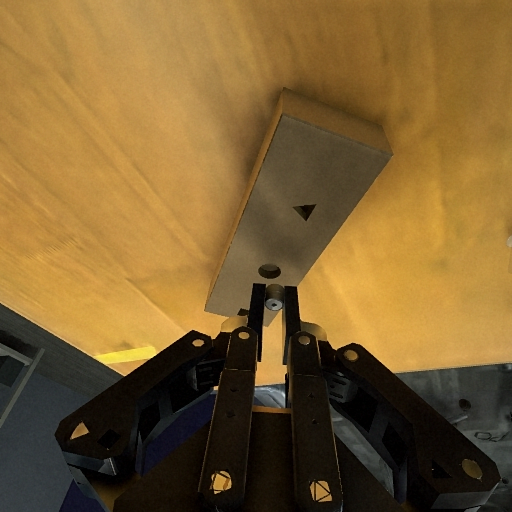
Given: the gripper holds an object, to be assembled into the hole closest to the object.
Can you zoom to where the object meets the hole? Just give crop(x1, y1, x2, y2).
crop(210, 210, 310, 310)
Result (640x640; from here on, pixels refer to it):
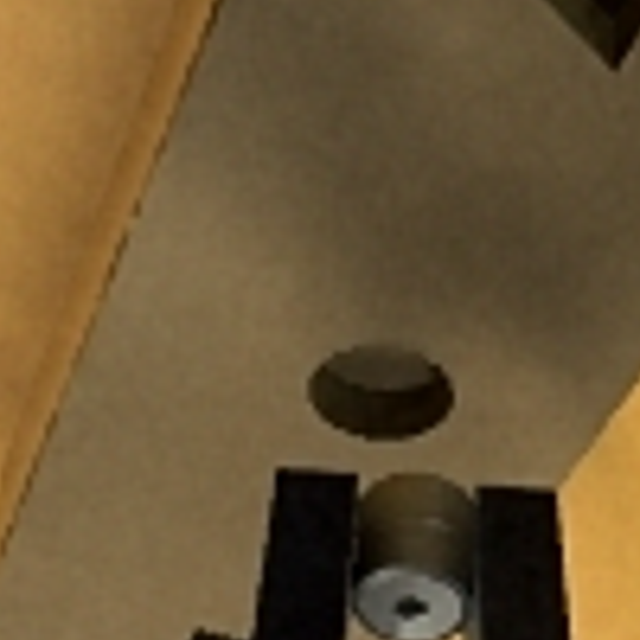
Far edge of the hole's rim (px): [378, 440]
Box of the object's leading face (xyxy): [356, 469, 478, 552]
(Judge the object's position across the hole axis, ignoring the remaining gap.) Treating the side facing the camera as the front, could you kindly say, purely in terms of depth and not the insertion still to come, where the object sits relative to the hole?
In front of it
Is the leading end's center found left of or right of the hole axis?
Right
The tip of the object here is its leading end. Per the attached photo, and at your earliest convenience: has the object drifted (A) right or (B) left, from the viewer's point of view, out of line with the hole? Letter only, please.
A
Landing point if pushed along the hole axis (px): [425, 353]
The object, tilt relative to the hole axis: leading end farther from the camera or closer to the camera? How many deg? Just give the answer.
Farther, 6°
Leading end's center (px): [417, 511]
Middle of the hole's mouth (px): [381, 394]
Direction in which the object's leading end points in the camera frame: [0.09, -0.66, 0.75]
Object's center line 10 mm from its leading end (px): [411, 600]
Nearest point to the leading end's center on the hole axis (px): [369, 552]
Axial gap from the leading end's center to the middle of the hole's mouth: 18.4 mm
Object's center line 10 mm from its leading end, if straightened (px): [412, 608]
